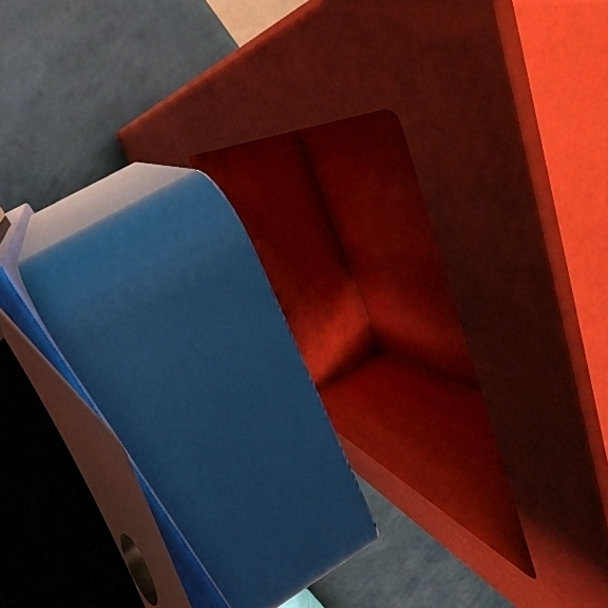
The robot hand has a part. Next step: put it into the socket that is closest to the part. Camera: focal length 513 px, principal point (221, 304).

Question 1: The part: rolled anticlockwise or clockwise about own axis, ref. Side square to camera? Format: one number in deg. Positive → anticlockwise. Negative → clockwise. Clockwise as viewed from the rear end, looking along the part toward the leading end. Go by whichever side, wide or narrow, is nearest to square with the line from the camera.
-26
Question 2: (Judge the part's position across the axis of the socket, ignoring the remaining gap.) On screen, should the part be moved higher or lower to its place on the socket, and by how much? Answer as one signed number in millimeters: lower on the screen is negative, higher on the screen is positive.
-7 mm
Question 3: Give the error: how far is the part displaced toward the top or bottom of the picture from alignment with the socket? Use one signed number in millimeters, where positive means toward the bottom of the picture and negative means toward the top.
-7 mm
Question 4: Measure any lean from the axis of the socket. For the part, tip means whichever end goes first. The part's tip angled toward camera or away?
toward
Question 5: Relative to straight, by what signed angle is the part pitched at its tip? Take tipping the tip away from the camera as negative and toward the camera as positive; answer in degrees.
+4°
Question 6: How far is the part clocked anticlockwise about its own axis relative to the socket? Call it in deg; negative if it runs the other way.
-3
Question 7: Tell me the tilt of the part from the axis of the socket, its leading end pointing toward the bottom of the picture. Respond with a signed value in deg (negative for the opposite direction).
+1
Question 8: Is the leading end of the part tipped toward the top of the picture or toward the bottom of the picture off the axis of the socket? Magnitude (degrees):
1 deg down
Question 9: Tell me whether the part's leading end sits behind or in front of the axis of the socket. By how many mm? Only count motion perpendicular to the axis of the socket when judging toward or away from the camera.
4 mm behind
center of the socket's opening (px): (324, 324)
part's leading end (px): (238, 325)
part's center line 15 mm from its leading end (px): (162, 369)
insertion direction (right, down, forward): [0.84, -0.49, 0.22]
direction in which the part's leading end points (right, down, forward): [0.86, -0.49, 0.14]
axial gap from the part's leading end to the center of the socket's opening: 12 mm
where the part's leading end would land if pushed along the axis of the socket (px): (294, 291)
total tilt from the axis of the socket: 4 deg
